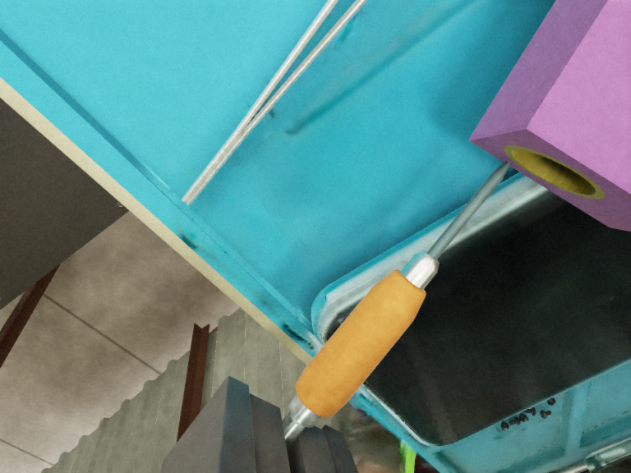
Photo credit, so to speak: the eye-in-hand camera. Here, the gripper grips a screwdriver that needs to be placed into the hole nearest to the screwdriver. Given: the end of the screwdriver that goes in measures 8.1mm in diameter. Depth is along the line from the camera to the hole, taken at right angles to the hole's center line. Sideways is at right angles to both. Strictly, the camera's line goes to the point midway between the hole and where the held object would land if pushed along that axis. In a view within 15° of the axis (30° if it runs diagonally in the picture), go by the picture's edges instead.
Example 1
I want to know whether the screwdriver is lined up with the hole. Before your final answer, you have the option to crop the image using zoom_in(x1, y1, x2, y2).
zoom_in(341, 120, 631, 410)
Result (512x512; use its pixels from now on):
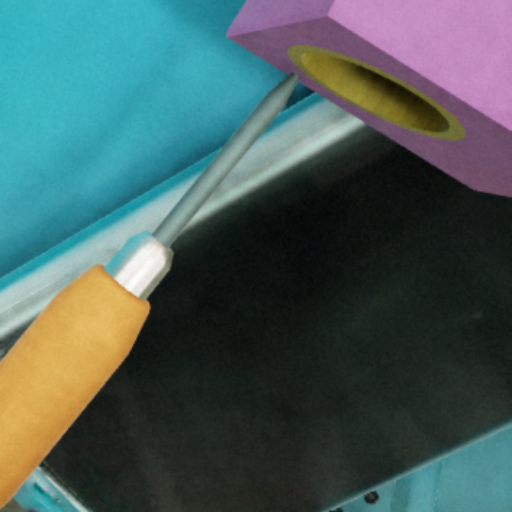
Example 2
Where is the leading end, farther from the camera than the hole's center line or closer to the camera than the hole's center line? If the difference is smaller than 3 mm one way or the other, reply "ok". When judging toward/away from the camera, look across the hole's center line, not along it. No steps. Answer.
farther
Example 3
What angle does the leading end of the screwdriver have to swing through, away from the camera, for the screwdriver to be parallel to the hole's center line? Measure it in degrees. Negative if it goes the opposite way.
1
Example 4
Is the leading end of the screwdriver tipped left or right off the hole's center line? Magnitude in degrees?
7° right
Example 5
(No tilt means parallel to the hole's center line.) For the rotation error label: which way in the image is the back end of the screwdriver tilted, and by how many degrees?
Left, 7°
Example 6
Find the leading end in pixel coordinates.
(297, 73)
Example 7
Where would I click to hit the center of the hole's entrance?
(372, 92)
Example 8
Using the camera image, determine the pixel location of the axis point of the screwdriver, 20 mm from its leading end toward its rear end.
(158, 242)
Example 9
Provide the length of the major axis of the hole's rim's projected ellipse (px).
164
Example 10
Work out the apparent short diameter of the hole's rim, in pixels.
36
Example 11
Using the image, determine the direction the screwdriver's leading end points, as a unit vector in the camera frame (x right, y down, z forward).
[0.59, -0.78, -0.17]
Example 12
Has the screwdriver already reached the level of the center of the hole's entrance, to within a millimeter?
yes
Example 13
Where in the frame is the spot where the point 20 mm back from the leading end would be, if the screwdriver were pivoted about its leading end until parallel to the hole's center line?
(178, 257)
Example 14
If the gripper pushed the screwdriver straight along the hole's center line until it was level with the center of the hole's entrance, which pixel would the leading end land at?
(299, 70)
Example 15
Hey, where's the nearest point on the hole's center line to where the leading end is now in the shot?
(370, 95)
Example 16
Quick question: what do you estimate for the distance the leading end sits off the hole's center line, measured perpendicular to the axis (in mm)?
8.1
